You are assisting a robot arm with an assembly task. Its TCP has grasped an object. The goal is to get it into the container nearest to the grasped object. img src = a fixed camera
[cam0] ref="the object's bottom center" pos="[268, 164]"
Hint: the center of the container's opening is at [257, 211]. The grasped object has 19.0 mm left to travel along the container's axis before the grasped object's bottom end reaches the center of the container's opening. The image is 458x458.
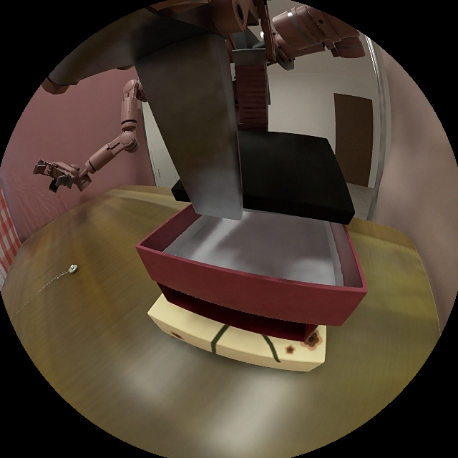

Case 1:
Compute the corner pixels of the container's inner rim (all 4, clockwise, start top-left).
[138, 245], [216, 186], [328, 194], [364, 288]
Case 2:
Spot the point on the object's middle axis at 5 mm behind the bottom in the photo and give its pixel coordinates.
[268, 156]
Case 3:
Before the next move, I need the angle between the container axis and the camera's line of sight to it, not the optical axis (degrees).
65
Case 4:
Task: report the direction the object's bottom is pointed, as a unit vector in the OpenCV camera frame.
[0.15, 0.61, 0.78]
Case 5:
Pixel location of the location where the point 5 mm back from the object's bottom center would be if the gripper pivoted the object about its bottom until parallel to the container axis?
[268, 156]
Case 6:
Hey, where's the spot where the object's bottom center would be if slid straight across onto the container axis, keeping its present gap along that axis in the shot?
[256, 173]
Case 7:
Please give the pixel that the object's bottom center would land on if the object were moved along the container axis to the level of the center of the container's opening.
[268, 194]
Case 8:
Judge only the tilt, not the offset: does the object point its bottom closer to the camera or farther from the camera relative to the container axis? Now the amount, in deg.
21° farther
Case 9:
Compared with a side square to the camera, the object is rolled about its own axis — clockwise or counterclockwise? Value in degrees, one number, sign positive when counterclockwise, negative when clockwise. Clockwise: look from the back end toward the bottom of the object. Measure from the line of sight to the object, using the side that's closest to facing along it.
-7
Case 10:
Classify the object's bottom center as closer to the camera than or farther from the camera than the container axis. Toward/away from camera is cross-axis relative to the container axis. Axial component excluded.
farther
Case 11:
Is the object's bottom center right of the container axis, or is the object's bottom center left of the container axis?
right
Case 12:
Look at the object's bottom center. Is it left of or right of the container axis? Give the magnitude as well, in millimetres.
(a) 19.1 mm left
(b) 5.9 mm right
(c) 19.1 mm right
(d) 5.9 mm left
b
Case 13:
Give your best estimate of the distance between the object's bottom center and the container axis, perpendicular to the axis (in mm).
25.6
